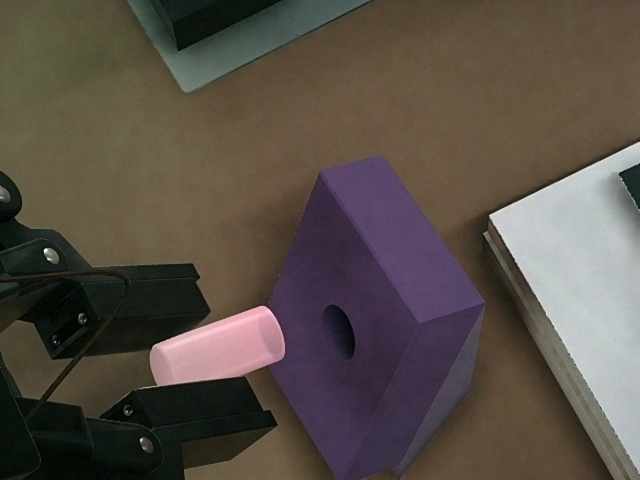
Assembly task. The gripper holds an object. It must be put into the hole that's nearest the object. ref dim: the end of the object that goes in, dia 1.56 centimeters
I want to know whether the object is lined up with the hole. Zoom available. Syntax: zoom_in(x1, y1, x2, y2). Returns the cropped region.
zoom_in(90, 180, 380, 470)
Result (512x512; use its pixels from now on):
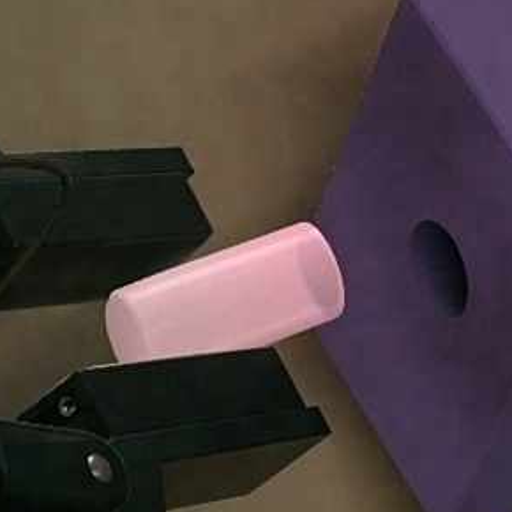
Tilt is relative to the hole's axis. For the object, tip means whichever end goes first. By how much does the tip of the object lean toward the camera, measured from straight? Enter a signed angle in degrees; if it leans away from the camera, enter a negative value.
4°
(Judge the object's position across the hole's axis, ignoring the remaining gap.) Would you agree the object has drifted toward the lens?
Yes
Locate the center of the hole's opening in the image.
(438, 270)
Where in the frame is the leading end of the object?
(318, 270)
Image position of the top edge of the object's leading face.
(300, 222)
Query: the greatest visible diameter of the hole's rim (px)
104
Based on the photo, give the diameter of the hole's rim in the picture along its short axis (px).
51
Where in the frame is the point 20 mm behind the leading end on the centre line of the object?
(202, 313)
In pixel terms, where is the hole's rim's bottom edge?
(453, 320)
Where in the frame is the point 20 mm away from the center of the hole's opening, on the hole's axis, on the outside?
(331, 303)
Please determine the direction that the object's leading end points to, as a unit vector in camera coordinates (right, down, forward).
[0.85, -0.30, 0.43]
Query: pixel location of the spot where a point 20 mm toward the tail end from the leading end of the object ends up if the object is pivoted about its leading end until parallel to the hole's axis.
(203, 304)
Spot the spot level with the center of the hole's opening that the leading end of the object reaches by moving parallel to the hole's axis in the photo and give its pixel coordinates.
(453, 229)
